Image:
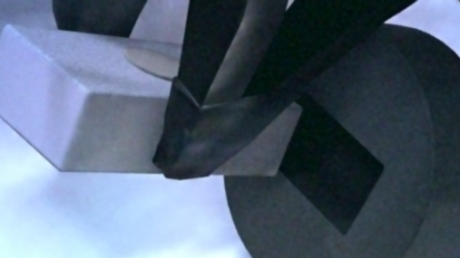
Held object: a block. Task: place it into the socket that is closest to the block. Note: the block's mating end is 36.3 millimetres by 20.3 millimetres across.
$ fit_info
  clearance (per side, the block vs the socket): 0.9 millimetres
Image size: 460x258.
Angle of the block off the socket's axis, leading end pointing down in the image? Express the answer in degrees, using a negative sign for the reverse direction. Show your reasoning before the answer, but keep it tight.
Leading end at (247, 111)
50 mm back along its center line: (98, 100)
If it were straight, that would be at (97, 101)
The difference has a component of 0.9 px up in the image
At about 4.22 px/mm, that's 0.9 / 4.22 = 0.2 mm
Its back end leans asin(0.2 / 50) = 0° that way
Answer: 0

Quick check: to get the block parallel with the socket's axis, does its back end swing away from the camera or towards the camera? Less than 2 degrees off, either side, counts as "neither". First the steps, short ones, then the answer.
Leading end at (247, 111)
50 mm back along its center line: (98, 100)
If it were straight, that would be at (97, 101)
The difference has a component of 0.8 px towards the camera
At about 2.64 px/mm, that's 0.8 / 2.64 = 0.3 mm
Its back end leans asin(0.3 / 50) = 0° that way
Answer: neither

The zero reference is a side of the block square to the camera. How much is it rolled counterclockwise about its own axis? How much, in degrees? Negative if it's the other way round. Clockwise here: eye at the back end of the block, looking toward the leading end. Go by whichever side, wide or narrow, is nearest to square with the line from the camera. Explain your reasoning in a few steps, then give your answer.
Across its leading end, its midline runs from (233, 144) to (260, 76)
Square to the camera, that would run from (244, 149) to (249, 72)
So it's rolled about 24° clockwise
Answer: -24

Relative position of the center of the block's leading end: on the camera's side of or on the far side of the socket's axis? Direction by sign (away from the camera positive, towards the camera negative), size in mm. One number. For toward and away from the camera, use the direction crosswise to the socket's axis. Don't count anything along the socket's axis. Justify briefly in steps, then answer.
Leading end at (247, 111), socket at (319, 157)
Gap along the axis ≈ 7.1 mm
Pushed straight in, it lands at (266, 112)
Its miss has a component of 55.4 px away from the camera
Scale that way ≈ 2.78 px/mm
Offset = 55.4 / 2.78 = 19.9 mm
Answer: 19.9

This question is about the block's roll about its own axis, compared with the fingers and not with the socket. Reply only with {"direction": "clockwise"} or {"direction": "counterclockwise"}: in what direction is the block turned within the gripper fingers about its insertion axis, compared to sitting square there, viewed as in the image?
{"direction": "counterclockwise"}

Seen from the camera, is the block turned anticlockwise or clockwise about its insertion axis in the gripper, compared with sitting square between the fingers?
Anticlockwise

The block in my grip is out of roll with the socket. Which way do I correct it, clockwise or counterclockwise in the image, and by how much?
Clockwise, by 7°.

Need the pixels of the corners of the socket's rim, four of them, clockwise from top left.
(295, 81), (385, 166), (344, 237), (259, 149)

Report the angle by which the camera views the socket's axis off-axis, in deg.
42

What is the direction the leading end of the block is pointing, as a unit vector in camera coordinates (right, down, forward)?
[0.70, 0.02, 0.71]

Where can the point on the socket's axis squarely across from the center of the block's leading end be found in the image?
(300, 157)
